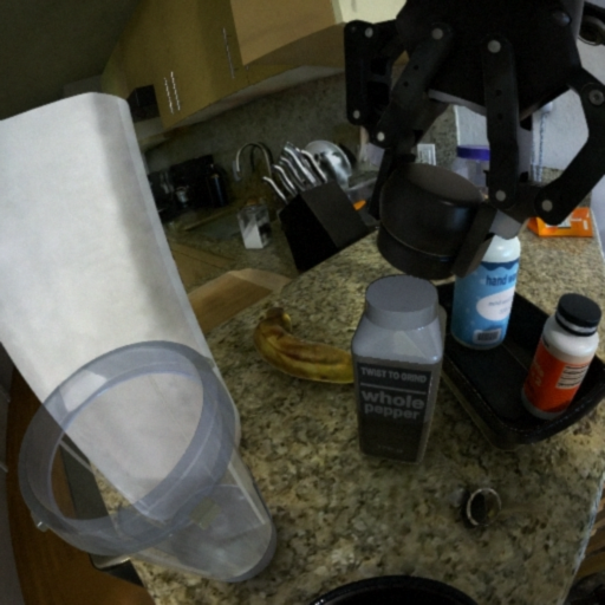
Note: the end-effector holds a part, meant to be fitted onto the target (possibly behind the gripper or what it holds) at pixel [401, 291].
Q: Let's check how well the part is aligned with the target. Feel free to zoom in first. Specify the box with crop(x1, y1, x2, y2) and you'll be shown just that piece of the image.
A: crop(300, 150, 540, 390)
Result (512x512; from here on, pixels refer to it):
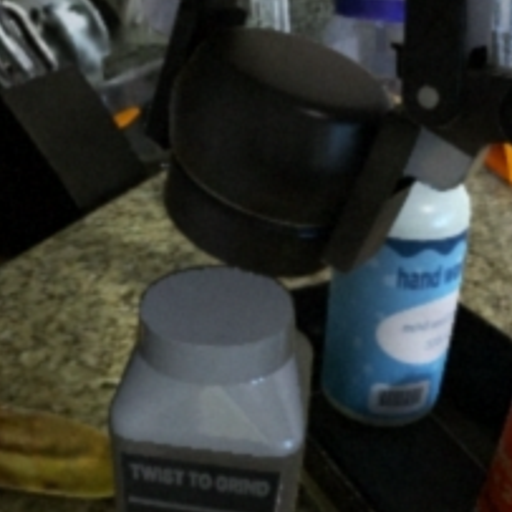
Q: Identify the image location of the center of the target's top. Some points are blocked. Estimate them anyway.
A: (216, 301)
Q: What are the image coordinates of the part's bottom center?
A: (252, 215)
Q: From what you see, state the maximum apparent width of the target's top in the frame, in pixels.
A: 156
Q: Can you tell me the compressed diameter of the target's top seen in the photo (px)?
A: 82
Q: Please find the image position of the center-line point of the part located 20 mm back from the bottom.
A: (275, 148)
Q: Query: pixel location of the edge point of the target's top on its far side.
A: (218, 263)
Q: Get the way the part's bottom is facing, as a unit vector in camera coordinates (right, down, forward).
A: [-0.04, 0.67, 0.74]
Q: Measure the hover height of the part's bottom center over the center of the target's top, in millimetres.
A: 22.5
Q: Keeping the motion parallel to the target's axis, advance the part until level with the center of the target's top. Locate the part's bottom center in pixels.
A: (252, 293)
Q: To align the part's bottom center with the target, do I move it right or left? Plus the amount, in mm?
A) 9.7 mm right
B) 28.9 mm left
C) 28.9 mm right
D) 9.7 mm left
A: D
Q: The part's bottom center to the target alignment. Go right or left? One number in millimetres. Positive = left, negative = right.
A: 9.7
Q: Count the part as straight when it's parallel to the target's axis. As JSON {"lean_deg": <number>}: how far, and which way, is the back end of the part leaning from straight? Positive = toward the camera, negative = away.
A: {"lean_deg": 12.3}
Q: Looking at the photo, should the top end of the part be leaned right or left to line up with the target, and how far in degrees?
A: Left, 16.2°
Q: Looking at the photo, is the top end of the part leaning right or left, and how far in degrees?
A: Right, 16.2°
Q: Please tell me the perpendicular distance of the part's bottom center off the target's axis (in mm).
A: 10.7
